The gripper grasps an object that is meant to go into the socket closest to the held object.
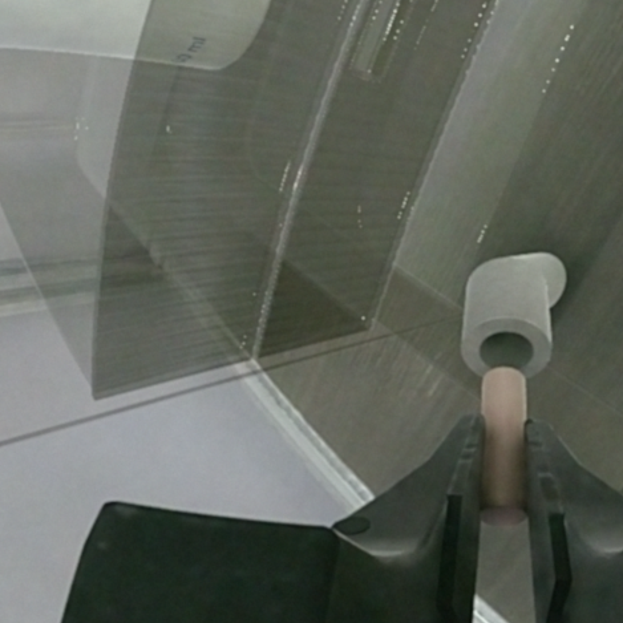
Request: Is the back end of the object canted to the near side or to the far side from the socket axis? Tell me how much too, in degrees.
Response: 2° to the far side
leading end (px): (504, 381)
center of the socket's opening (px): (506, 351)
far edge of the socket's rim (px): (506, 371)
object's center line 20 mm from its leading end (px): (503, 437)
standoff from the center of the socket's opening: 12.9 mm
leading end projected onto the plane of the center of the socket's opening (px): (504, 350)
